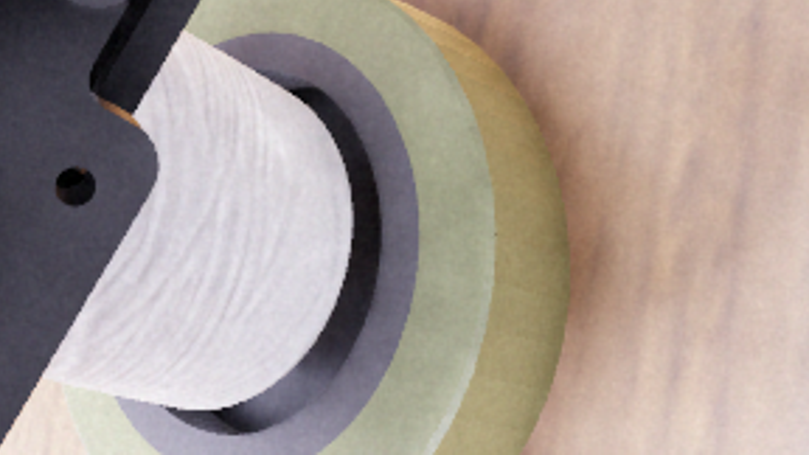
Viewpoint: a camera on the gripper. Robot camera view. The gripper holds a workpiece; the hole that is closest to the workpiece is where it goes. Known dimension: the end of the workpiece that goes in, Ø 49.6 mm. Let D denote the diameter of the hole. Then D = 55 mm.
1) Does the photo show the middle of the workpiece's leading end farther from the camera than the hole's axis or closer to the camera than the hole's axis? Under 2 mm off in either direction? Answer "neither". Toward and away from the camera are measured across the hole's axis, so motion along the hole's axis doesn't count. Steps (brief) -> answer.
Leading end at (225, 243), hole at (231, 243)
Gap along the axis ≈ 4.0 mm
Pushed straight in, it lands at (243, 248)
Its miss has a component of 13.0 px closer to the camera
Scale that way ≈ 4.85 px/mm
Offset = 13.0 / 4.85 = 2.7 mm
Answer: closer
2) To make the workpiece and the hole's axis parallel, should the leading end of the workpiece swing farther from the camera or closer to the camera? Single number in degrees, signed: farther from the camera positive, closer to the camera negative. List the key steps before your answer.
Leading end at (225, 243)
10 mm back along its center line: (179, 225)
If it were straight, that would be at (176, 230)
The difference has a component of 1.5 px closer to the camera
At about 4.79 px/mm, that's 1.5 / 4.79 = 0.3 mm
Its rear end leans asin(0.3 / 10) = 2° that way, so its leading end points farther from the camera
Answer: -2
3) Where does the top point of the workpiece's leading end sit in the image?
(266, 94)
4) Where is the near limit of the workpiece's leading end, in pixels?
(352, 277)
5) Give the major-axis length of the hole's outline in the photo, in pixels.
368
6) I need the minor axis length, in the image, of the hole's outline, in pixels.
266
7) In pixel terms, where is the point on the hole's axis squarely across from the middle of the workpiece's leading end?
(212, 238)
